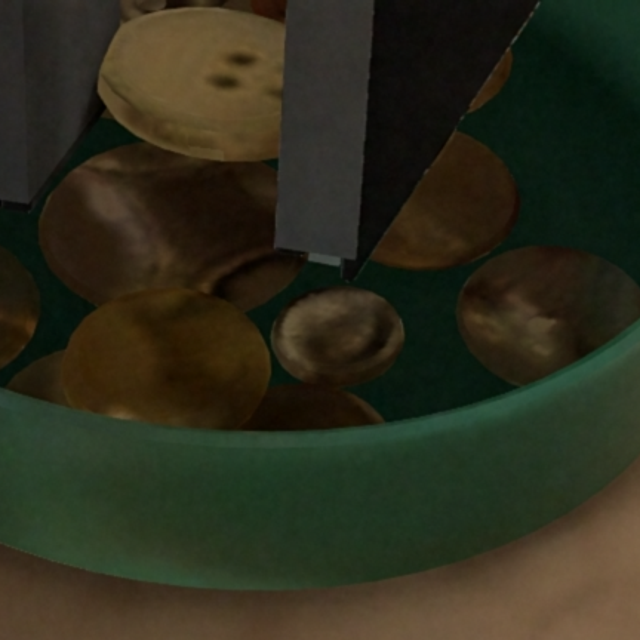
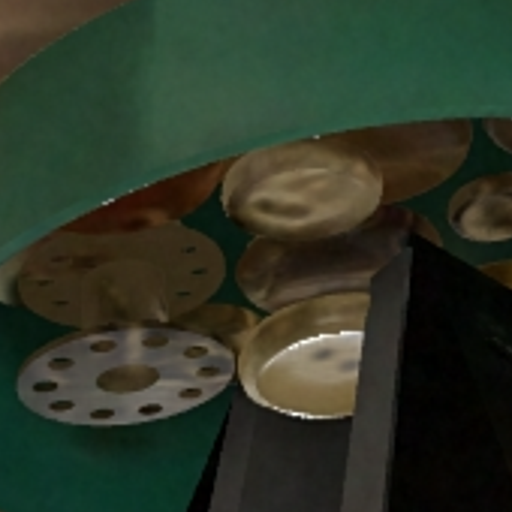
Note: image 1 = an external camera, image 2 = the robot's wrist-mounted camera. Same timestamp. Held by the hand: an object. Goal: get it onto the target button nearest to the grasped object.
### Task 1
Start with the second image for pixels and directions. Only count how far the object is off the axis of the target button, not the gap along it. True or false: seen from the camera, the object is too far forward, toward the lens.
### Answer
True

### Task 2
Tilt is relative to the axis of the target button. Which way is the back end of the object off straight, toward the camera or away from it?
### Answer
Toward the camera, by 4°.

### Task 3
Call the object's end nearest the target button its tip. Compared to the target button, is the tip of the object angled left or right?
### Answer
Right.

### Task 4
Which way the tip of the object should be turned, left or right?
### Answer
It should be turned to the left.

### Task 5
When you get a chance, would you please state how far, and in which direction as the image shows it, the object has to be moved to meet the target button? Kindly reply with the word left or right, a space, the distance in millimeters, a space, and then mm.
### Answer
right 1.4 mm

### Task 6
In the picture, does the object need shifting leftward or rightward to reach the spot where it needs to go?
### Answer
It needs shifting rightward.
